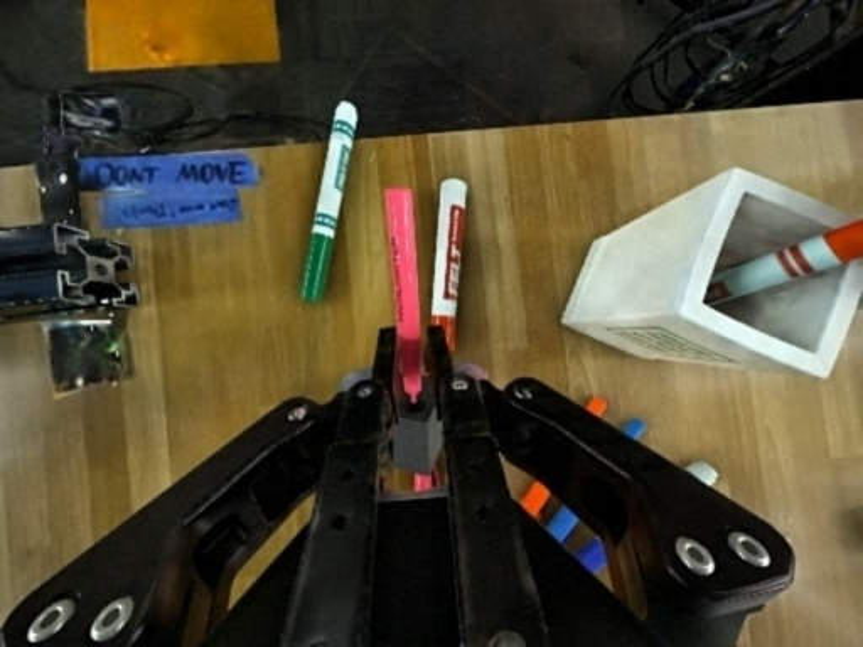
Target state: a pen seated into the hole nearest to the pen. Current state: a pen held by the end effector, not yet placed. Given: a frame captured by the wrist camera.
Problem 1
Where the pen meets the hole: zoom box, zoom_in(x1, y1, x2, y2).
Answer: zoom_in(360, 300, 530, 470)
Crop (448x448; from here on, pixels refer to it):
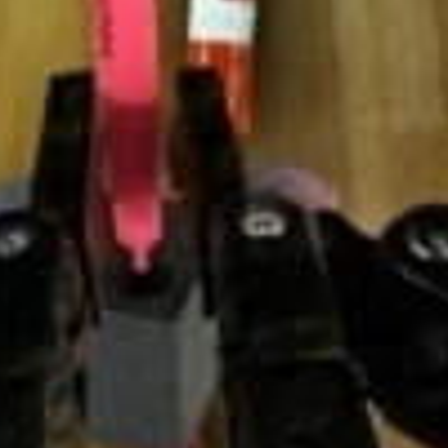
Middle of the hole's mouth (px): [140, 277]
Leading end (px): [141, 269]
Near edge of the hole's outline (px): [141, 298]
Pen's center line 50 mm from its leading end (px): [124, 39]
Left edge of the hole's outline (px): [107, 280]
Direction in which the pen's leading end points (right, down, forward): [0.02, 0.87, 0.49]
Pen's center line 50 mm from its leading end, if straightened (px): [125, 20]
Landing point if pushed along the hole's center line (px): [142, 277]
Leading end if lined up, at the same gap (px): [140, 269]
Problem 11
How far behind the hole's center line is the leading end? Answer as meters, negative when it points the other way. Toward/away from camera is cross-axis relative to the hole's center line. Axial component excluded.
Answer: 0.000
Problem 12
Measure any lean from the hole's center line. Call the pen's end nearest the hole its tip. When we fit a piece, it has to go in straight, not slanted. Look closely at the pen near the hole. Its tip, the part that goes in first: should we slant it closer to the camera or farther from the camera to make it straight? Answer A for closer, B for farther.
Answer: A
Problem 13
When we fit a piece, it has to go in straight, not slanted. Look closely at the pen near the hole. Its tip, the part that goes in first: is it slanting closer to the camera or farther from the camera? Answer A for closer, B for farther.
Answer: B
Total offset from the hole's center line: 0.000 m
